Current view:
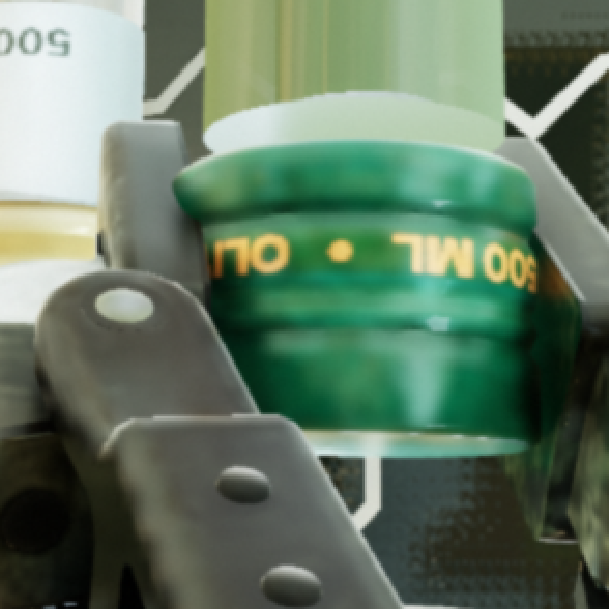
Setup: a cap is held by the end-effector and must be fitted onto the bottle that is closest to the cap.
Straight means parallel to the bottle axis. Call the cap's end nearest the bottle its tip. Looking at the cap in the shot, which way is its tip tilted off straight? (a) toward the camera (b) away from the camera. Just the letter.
a
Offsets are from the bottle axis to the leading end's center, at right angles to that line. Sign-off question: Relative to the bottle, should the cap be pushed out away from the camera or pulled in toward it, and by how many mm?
In toward the camera, 3.8 mm
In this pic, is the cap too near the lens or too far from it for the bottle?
Too far
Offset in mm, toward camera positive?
-3.8 mm
